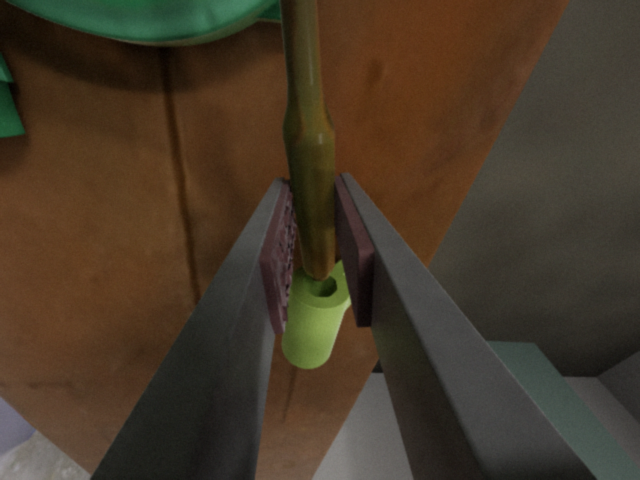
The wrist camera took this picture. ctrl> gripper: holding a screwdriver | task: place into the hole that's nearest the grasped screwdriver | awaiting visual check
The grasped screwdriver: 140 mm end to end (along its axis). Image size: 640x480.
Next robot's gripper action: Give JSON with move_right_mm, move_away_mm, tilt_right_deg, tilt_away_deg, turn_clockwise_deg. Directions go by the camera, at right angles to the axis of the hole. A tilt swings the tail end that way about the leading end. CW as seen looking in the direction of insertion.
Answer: {"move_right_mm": 1.1, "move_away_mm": -4.7, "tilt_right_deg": 10, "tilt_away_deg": 10, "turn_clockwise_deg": 0}
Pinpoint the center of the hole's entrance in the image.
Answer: (320, 283)
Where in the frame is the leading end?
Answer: (319, 275)
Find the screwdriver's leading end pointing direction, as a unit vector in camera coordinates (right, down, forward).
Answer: [0.05, 0.72, 0.69]
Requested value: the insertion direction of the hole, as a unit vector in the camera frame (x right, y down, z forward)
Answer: [-0.16, 0.81, 0.57]
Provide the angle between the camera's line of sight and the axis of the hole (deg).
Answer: 45 degrees
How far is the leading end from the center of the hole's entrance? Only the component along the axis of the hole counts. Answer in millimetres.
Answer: 1.2 mm
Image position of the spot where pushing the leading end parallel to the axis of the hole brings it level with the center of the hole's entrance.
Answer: (319, 276)
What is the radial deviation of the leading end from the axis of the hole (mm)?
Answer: 4.8 mm
